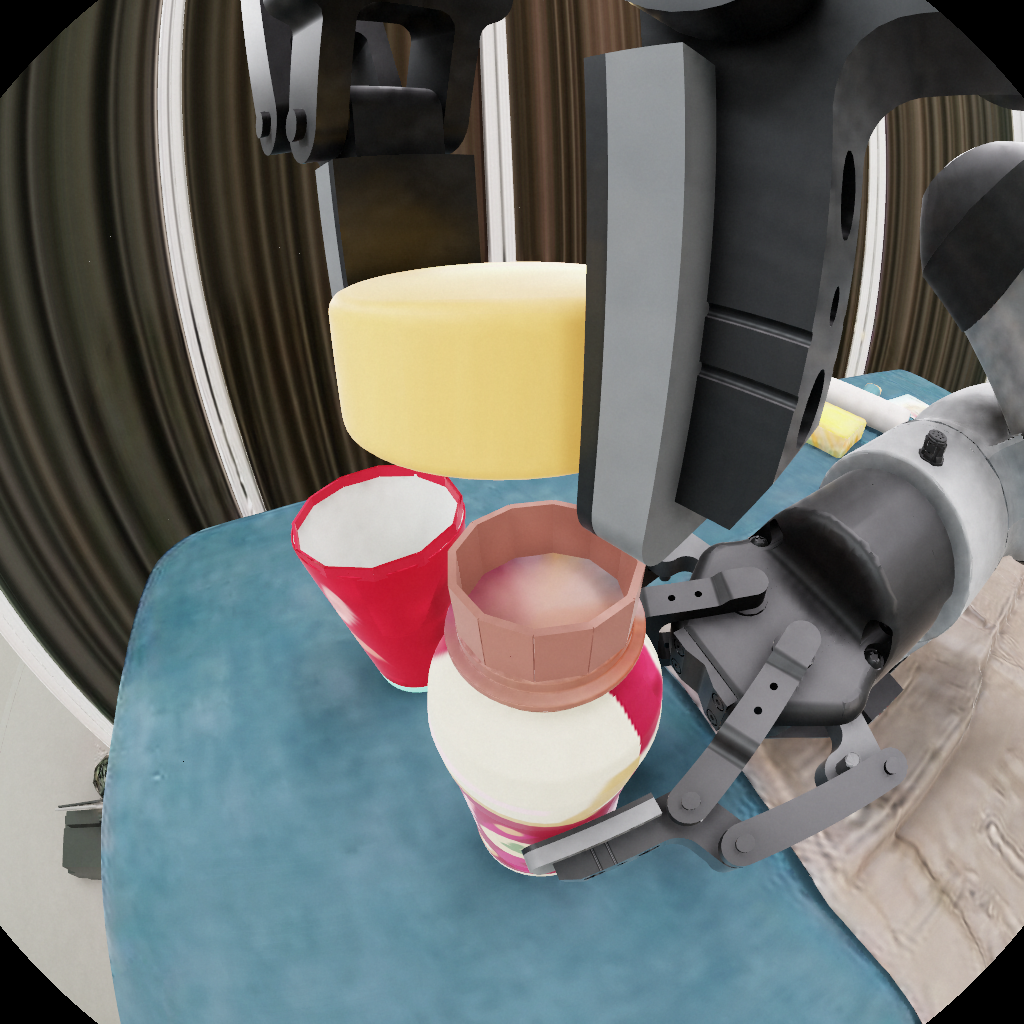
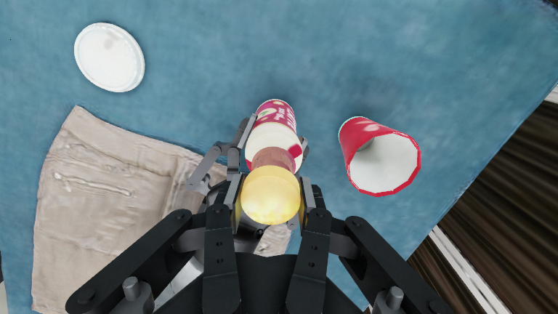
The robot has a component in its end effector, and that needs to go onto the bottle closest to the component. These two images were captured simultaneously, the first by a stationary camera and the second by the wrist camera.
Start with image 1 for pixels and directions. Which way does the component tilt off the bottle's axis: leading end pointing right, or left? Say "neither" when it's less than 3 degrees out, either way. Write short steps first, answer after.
Leading end at [504, 408]
10 mm back along its center line: [503, 326]
If it were straight, that would be at [500, 327]
The difference has a component of 3.5 px right
At about 8.98 px/mm, that's 3.5 / 8.98 = 0.4 mm
Its back end leans asin(0.4 / 10) = 2° that way, so its leading end points left
=> neither

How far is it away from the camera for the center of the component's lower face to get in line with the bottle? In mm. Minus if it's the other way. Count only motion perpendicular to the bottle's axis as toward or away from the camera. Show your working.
Image 1: leading end at [504, 408], bottle at [546, 555]
Image 2: leading end at [272, 187], bottle at [273, 176]
Let g be the gap along the axis, d the offset away from image 1's camera, and s the offset to the right in image 1
s ≈ -5.3 mm
In image 1 it looks 17.5 mm out along the axis: 0.74 g + 0.67 d + 0.03 s = 17.5
In image 2 it looks -0.3 mm across the axis (right is positive): 0.73 d - 0.68 s = -0.3
Solving: g = 28.7 mm, d = -5.3 mm
=> 5.3

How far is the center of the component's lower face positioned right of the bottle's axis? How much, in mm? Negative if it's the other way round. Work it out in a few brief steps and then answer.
Leading end at [504, 408], bottle at [546, 555]
Gap along the axis ≈ 28.7 mm
Pushed straight on, it lands at [513, 579]
Its miss has a component of 33.1 px left
Scale that way ≈ 6.21 px/mm
Offset = 33.1 / 6.21 = 5.3 mm
=> -5.3

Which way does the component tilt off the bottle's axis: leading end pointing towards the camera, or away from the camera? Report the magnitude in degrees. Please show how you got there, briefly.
Leading end at [504, 408]
10 mm back along its center line: [503, 326]
If it were straight, that would be at [500, 327]
The difference has a component of 0.6 px away from the camera
At about 2.03 px/mm, that's 0.6 / 2.03 = 0.3 mm
Its back end leans asin(0.3 / 10) = 2° that way, so its leading end points towards the camera
=> Towards, 2 degrees
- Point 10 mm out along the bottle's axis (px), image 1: [546, 506]
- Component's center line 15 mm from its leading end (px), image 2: [271, 201]
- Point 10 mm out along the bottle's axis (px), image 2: [272, 183]
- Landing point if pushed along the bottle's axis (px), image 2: [273, 168]

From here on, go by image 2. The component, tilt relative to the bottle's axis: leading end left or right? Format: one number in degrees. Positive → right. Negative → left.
0
